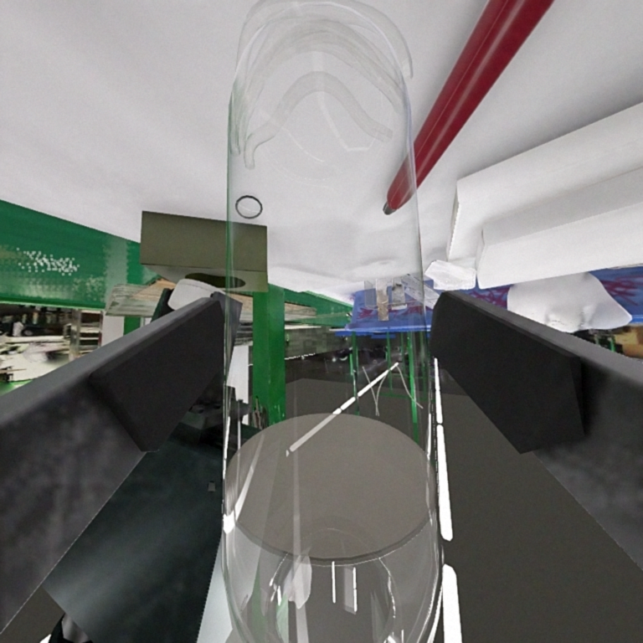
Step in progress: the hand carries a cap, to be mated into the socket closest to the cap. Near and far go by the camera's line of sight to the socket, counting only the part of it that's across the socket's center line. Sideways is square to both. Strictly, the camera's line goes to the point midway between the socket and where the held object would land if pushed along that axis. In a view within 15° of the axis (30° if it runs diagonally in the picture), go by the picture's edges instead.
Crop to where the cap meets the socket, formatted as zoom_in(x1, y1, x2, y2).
zoom_in(110, 190, 250, 330)
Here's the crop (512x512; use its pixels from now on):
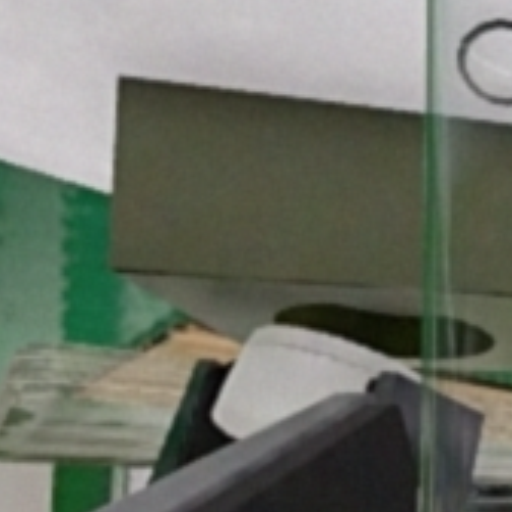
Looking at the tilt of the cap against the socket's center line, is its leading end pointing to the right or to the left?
right
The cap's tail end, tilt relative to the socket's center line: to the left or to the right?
left
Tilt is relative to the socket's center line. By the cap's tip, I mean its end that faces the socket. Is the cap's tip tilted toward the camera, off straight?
No.
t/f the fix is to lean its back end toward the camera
false
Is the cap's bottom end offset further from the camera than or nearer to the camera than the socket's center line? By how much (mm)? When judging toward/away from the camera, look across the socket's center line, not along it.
Unclear from this view: probably between 8 mm nearer and 3 mm further. A closer look or another angle would help.
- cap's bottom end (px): [358, 376]
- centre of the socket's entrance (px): [391, 335]
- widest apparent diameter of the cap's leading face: 215 px
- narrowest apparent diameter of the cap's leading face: 53 px
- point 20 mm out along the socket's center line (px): [390, 425]
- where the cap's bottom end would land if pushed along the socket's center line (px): [359, 328]
